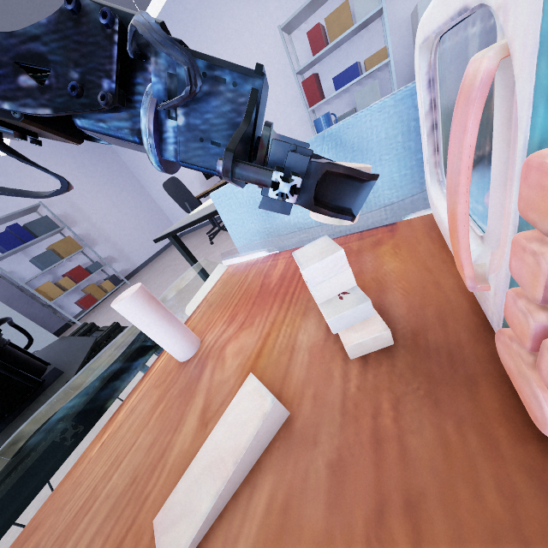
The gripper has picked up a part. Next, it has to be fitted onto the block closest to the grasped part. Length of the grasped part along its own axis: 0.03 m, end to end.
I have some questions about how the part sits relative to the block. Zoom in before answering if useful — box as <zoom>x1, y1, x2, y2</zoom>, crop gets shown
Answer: <zoom>230, 130, 420, 320</zoom>
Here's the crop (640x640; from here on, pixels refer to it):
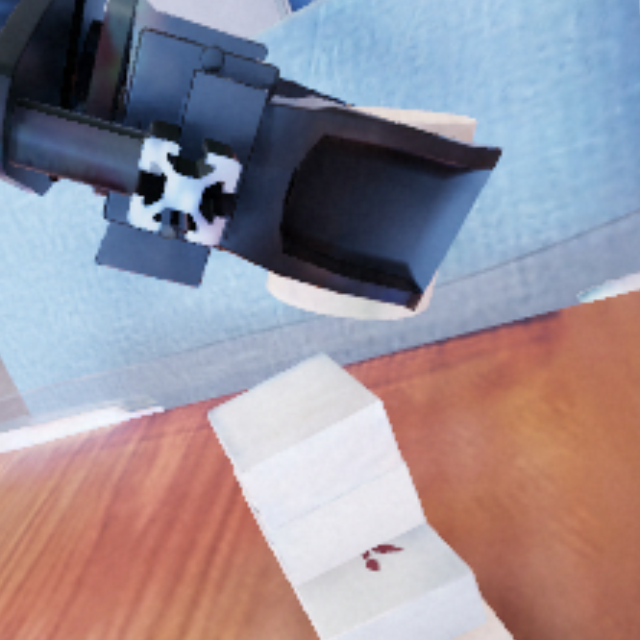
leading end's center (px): [345, 293]
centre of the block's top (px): [284, 406]
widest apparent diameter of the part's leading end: 163 px
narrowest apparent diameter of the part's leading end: 45 px
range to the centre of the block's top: 14.6 cm
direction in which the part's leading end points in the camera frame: [-0.04, 0.84, 0.54]
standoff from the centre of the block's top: 18 mm
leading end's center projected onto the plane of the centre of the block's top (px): [373, 371]
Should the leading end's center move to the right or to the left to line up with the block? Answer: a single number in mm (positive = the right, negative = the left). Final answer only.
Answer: -19
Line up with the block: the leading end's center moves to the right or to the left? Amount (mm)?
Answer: 19 mm left
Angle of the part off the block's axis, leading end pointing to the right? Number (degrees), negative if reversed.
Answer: -29
